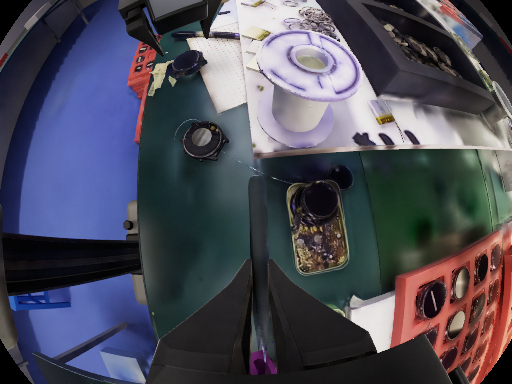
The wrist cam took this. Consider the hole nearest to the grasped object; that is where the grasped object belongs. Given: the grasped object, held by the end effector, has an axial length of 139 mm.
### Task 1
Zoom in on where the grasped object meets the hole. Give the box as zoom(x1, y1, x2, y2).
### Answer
zoom(220, 284, 320, 384)
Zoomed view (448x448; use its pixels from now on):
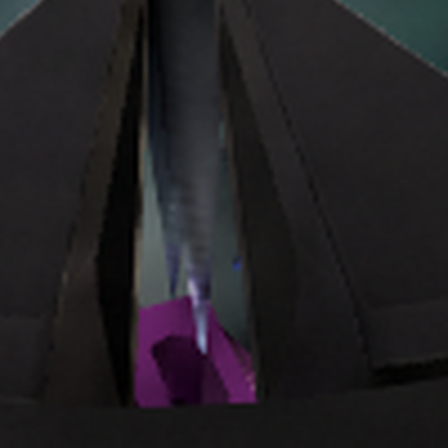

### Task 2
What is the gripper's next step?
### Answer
Swing the grasped object's back end 8 degrees towards the camera, pivoting on its leading end. Move the grasped object 9.9 mm towards the camera. Then slide it straight in.

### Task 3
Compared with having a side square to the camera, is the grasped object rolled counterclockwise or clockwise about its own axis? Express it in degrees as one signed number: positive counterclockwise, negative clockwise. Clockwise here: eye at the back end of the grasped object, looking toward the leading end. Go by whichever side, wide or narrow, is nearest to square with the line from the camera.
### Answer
22

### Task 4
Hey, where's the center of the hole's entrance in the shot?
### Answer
(189, 374)

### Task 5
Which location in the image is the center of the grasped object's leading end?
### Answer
(187, 323)

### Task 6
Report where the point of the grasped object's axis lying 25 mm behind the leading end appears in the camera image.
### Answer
(185, 242)

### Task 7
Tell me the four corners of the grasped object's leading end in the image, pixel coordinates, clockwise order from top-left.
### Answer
(170, 297), (175, 296), (206, 350), (200, 352)

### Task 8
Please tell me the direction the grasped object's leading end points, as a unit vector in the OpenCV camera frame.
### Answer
[0.03, 0.99, 0.17]

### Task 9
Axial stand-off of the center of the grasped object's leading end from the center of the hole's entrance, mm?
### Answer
2.1 mm

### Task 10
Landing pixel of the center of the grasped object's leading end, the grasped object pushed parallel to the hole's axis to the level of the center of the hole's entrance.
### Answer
(187, 328)
